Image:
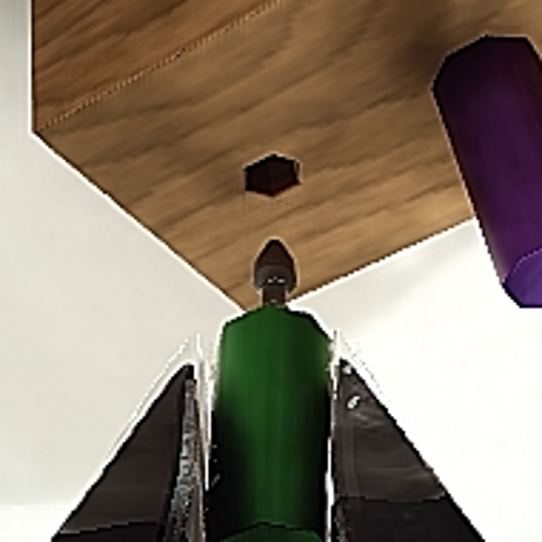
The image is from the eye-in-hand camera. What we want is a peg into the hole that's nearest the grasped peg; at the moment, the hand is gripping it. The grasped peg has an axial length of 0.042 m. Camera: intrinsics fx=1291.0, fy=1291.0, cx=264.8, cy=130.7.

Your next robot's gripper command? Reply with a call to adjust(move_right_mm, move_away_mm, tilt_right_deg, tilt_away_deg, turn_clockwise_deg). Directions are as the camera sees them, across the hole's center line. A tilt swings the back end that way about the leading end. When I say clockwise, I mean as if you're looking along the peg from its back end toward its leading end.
adjust(1.0, -3.8, 6, 14, 0)
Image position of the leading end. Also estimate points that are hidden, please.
(274,244)
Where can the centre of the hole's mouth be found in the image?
(272,178)
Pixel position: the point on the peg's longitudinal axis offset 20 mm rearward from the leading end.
(274,376)
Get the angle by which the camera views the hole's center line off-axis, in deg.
50
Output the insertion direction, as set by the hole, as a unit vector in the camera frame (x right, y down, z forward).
[-0.13, -0.73, 0.67]
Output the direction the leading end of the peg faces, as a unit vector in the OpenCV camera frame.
[0.01, -0.56, 0.83]
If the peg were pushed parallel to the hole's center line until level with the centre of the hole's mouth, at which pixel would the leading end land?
(267,201)
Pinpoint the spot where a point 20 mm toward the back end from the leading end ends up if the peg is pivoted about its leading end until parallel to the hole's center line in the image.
(302,404)
